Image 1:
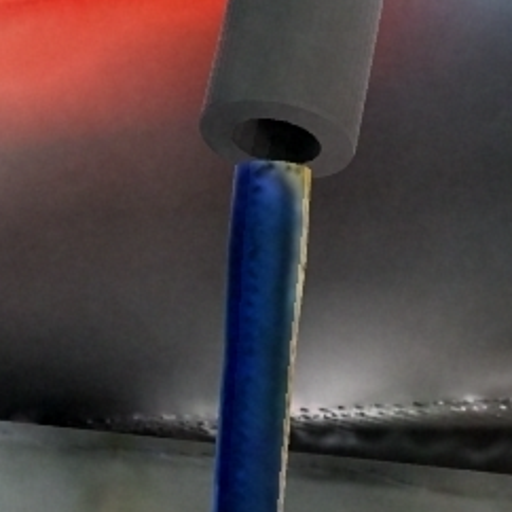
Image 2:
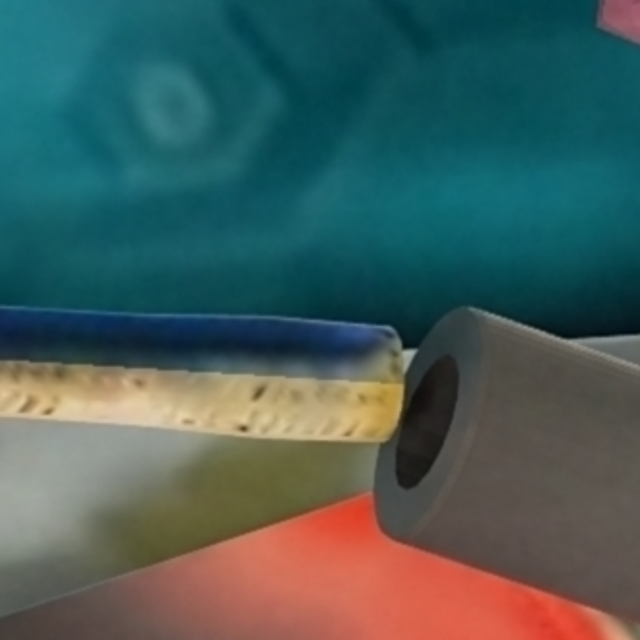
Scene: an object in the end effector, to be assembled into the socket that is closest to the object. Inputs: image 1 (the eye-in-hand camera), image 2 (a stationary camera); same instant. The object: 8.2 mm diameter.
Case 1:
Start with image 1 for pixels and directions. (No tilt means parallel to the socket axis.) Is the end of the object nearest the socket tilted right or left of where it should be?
left
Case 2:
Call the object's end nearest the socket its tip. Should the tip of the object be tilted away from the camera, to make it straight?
Yes
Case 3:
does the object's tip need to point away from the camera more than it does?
yes
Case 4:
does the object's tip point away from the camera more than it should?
no
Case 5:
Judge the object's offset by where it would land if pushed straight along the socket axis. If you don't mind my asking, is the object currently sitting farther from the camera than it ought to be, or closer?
closer
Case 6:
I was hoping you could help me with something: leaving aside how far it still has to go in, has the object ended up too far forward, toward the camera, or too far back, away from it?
forward
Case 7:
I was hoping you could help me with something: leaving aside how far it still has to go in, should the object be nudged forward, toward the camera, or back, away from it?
back
